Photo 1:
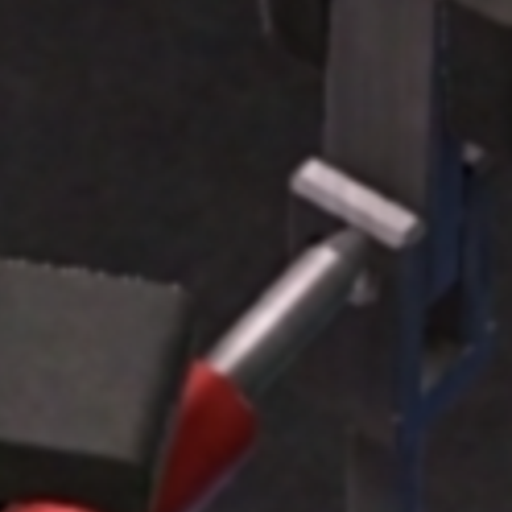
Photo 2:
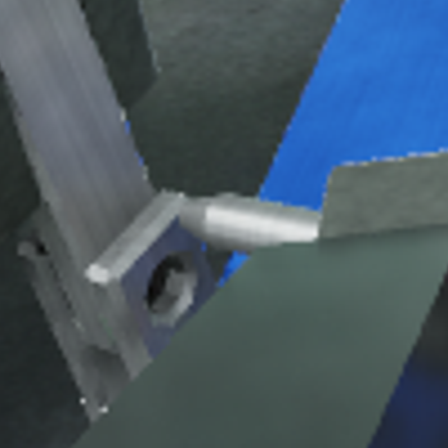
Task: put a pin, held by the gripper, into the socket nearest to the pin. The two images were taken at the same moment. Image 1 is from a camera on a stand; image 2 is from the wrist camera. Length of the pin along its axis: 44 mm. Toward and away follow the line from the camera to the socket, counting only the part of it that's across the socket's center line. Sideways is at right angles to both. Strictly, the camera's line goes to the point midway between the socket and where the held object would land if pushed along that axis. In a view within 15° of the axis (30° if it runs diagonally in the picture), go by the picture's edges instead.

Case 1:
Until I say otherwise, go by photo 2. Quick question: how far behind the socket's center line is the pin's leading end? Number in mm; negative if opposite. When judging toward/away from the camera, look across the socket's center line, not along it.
-4
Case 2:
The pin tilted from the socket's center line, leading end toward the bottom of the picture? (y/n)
Yes
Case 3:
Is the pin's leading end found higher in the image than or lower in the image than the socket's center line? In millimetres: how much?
Higher, 7 mm
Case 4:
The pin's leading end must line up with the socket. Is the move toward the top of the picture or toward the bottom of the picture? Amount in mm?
Down, 7 mm
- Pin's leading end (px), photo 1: (360, 240)
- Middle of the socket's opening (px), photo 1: (343, 267)
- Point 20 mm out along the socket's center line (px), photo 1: (189, 418)
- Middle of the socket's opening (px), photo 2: (171, 287)
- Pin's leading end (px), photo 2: (185, 213)
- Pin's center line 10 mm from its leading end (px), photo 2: (271, 231)
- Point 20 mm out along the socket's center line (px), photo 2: (342, 345)
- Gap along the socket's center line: 2 mm
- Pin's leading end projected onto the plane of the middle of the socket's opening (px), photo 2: (170, 208)
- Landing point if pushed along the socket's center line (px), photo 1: (375, 225)
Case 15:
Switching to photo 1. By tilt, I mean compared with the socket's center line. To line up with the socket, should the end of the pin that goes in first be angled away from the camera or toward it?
toward
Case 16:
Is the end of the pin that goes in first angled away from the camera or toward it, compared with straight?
away
